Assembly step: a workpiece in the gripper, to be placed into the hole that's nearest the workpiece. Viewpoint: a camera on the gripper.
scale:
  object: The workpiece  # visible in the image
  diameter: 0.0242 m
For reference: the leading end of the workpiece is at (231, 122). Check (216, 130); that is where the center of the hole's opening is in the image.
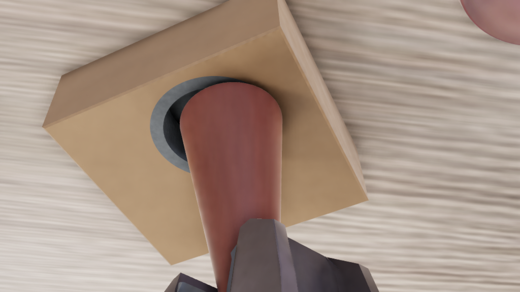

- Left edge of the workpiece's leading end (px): (179, 123)
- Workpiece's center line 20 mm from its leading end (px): (236, 183)
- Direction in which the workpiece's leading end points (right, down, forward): [-0.10, -0.67, 0.73]
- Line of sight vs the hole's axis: 40 deg
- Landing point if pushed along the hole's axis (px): (231, 118)
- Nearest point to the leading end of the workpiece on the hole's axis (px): (216, 133)
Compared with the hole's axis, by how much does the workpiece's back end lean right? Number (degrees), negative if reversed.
4
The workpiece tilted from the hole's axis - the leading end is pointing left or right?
Left
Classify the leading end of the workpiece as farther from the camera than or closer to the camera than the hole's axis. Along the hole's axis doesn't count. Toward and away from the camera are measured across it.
Closer
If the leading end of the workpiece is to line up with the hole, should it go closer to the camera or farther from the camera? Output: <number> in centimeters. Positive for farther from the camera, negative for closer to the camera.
0.37
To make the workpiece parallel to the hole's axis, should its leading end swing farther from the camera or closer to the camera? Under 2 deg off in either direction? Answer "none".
none
